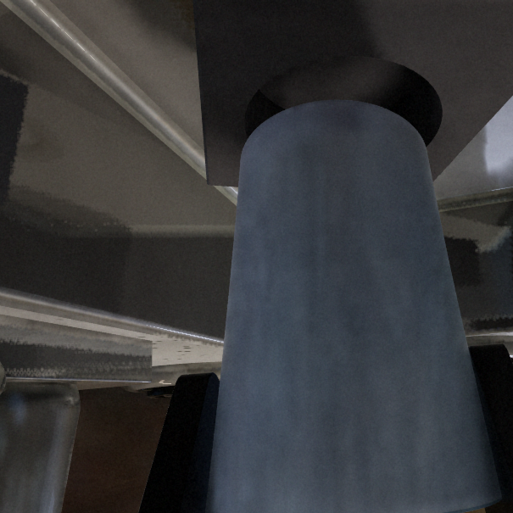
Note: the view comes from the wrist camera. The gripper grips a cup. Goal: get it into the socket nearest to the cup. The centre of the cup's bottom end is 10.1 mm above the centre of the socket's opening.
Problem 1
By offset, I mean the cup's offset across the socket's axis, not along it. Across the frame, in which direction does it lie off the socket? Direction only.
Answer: left
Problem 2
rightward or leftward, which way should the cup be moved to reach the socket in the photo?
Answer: rightward
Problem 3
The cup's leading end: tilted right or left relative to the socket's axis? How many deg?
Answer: 0 deg
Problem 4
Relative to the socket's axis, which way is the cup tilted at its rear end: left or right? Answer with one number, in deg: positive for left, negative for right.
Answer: 0
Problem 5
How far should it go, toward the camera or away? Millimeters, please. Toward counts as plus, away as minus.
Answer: -3 mm
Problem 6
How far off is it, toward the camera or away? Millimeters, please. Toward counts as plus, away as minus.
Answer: +3 mm
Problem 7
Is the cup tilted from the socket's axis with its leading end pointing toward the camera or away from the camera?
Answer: Away
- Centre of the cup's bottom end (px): (334, 166)
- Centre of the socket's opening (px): (344, 130)
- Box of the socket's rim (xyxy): [244, 56, 442, 178]
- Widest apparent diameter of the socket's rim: 198 px
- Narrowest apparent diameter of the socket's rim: 122 px
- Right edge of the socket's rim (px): (440, 123)
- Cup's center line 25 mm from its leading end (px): (341, 275)
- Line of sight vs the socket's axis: 56 deg
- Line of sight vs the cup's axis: 54 deg
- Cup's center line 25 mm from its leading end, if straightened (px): (342, 280)
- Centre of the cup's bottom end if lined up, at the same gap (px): (347, 172)
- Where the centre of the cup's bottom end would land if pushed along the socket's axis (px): (331, 123)
